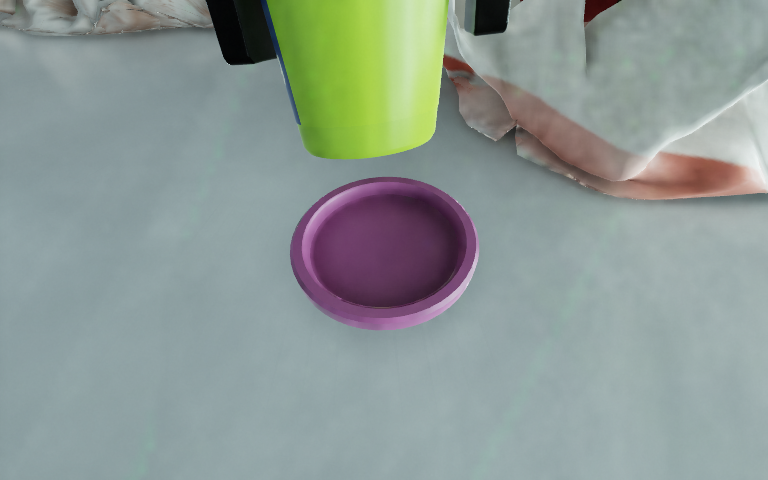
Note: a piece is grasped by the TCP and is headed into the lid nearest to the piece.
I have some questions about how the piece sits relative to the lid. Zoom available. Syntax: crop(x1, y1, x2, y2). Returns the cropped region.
crop(130, 0, 580, 450)
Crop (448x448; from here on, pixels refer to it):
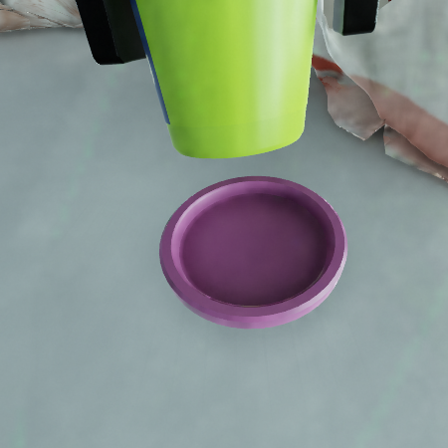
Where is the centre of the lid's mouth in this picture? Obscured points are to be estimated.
(251, 235)
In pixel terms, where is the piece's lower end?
(238, 138)
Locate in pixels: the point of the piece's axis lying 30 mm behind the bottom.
(222, 12)
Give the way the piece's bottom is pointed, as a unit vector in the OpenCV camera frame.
[0.11, 0.84, 0.54]
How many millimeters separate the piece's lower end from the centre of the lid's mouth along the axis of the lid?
11.3 mm
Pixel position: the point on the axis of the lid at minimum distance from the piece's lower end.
(249, 208)
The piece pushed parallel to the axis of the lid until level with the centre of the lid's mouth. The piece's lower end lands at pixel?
(241, 168)
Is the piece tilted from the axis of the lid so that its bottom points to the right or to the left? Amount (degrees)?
Right, 1.8°
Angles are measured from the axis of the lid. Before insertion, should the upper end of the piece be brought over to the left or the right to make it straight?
right
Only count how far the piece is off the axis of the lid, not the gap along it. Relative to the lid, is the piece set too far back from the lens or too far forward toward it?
Too far back from the lens, 27.0 mm.
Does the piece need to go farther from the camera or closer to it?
Closer to the camera, by 27.0 mm.
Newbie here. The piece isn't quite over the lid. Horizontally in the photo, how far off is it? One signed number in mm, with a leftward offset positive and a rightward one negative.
+1.2 mm
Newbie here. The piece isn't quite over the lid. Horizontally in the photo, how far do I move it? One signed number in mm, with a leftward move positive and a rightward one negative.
-1.2 mm
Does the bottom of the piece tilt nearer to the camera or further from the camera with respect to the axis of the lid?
Nearer
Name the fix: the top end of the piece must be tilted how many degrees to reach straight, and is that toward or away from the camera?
22.3 degrees toward the camera
